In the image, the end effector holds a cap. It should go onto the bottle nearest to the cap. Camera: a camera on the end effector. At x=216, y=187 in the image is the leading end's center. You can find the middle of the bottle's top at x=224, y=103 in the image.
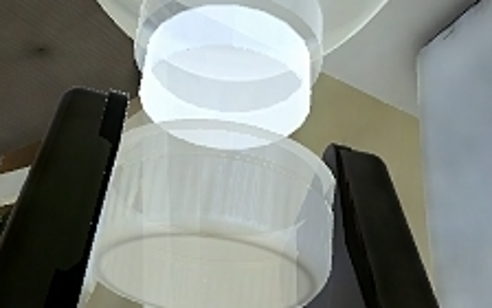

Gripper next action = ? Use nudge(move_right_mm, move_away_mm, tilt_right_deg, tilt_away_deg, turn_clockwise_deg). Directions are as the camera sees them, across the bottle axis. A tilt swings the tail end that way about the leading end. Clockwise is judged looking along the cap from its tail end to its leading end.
nudge(0.1, 0.3, 1, 0, 0)
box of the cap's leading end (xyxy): [97, 117, 336, 238]
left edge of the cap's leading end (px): x=97, y=174
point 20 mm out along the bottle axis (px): x=211, y=248
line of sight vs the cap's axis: 61 degrees
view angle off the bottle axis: 53 degrees
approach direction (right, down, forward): [0.06, -0.84, 0.55]
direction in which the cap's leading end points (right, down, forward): [0.08, -0.83, 0.54]

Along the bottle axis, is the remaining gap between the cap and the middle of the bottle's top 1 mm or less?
no
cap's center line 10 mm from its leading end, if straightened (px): x=208, y=268
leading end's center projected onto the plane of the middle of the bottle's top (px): x=223, y=102
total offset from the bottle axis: 0.3 mm
